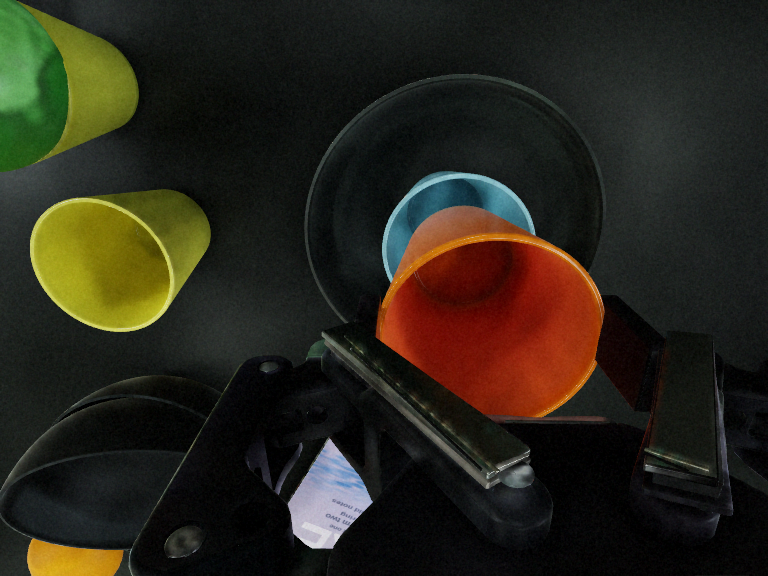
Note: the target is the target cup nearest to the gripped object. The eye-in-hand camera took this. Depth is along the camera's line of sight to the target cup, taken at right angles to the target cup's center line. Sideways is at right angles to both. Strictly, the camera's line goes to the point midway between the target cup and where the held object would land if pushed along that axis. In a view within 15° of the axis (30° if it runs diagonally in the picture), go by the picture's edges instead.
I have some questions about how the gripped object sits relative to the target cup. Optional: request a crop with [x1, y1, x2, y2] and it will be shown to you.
[330, 70, 610, 350]
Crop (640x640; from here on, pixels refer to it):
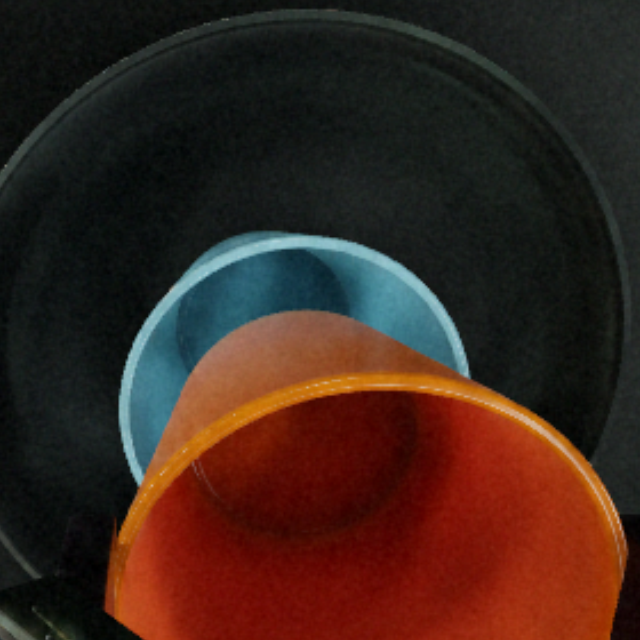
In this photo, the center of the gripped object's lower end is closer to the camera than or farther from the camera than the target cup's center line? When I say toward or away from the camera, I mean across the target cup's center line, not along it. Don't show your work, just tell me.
farther
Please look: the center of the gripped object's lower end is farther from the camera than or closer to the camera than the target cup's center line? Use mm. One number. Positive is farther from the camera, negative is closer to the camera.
3
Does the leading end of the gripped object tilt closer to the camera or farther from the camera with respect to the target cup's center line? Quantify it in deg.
closer, 0.9°
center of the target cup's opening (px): [293, 414]
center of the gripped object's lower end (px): [297, 428]
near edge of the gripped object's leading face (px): [257, 316]
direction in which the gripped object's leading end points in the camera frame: [0.04, -0.41, 0.91]
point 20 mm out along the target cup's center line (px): [304, 446]
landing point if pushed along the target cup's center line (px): [296, 426]
